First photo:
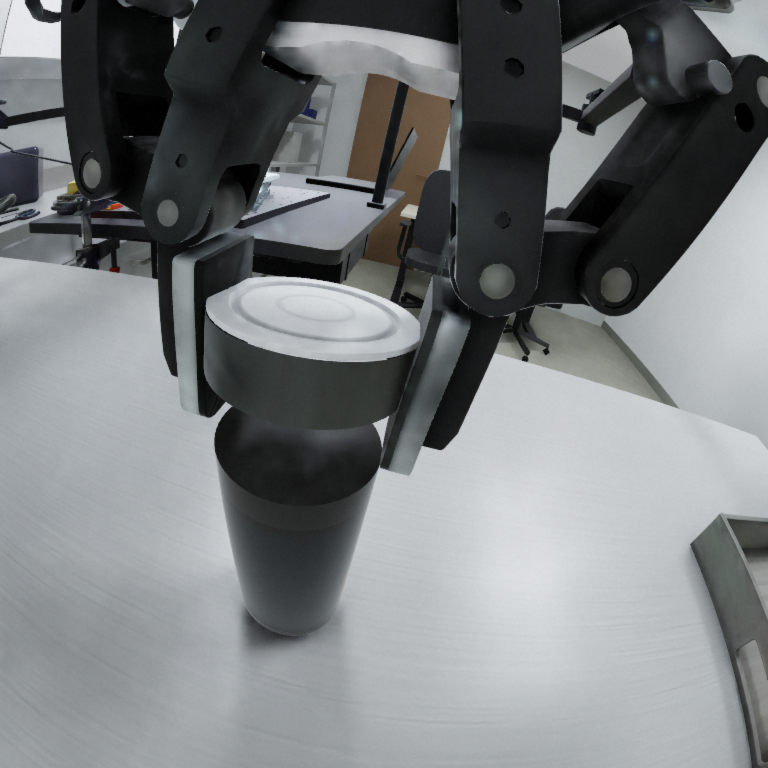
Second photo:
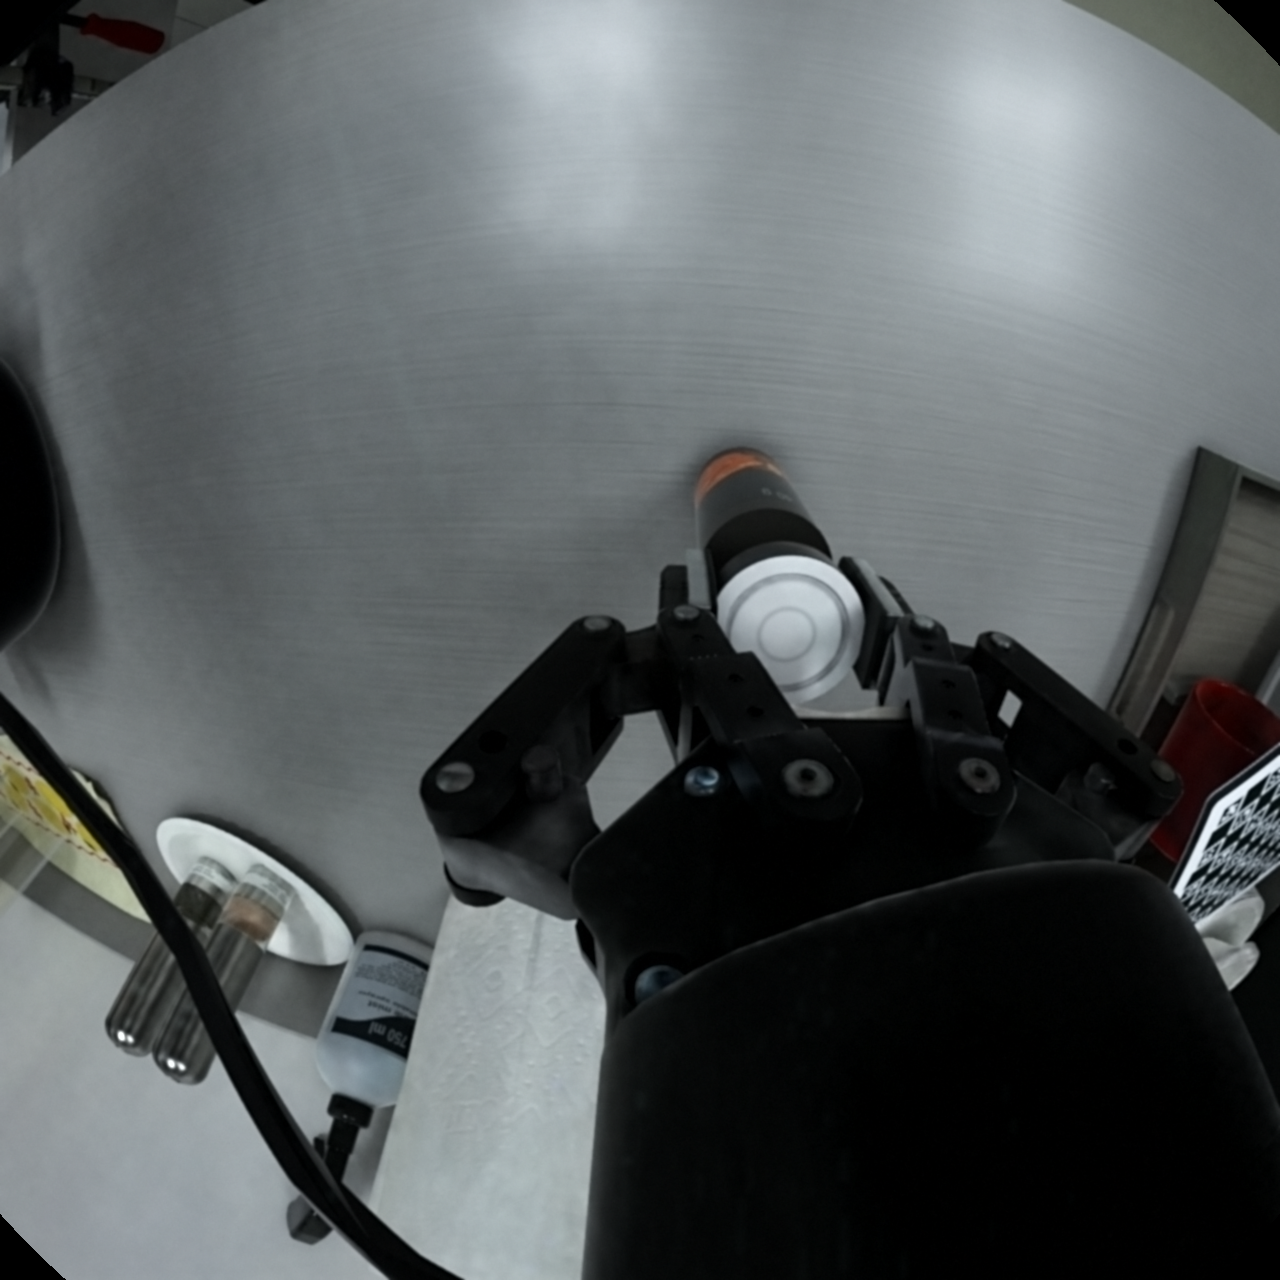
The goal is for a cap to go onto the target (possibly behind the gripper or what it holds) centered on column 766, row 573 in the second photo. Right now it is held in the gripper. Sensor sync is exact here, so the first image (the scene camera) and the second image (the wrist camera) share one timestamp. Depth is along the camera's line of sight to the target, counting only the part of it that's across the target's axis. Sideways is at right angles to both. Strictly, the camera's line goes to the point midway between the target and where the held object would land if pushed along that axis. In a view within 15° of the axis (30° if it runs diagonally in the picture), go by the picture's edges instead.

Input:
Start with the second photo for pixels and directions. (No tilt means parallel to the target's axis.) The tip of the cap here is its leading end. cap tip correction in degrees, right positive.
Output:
2.6
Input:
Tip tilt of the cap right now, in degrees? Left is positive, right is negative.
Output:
+2.6°
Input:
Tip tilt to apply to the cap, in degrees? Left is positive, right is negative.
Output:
-2.6°
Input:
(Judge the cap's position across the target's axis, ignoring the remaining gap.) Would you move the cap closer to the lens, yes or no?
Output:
Yes
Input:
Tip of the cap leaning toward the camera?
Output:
No
